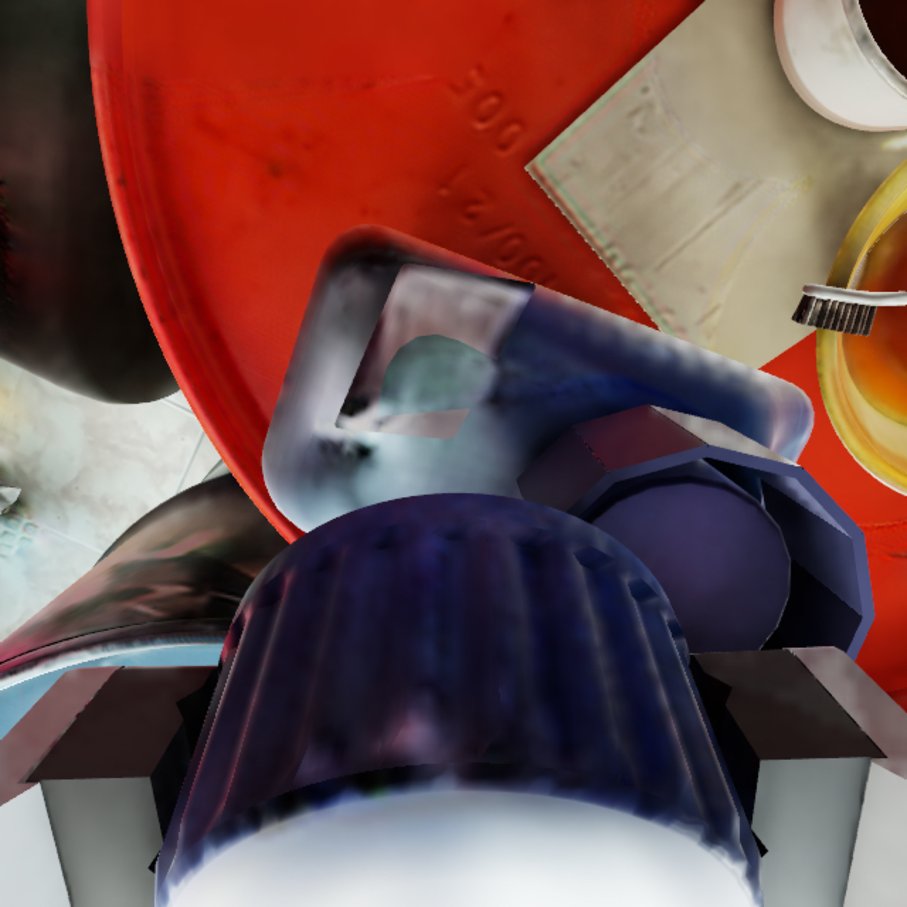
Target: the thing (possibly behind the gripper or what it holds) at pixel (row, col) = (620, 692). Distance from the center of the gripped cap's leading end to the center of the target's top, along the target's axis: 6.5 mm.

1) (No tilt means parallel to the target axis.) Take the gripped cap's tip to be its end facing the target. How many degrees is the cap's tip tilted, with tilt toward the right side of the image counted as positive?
4°

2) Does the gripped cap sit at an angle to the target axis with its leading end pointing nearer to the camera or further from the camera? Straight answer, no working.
Nearer

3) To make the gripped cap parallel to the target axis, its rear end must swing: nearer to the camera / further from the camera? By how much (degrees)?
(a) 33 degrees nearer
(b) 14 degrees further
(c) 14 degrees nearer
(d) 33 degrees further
c

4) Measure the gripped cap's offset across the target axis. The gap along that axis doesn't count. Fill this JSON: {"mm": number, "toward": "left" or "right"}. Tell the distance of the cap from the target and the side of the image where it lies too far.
{"mm": 27.5, "toward": "left"}
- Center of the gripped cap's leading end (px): (454, 679)
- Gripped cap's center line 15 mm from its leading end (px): (457, 814)
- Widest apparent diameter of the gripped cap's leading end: 450 px
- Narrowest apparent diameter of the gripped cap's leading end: 319 px
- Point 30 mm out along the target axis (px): (841, 831)
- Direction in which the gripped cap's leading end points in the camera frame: [-0.01, -0.50, 0.87]
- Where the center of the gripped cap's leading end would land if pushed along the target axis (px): (454, 646)
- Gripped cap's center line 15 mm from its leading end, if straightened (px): (456, 783)
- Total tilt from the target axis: 14 degrees
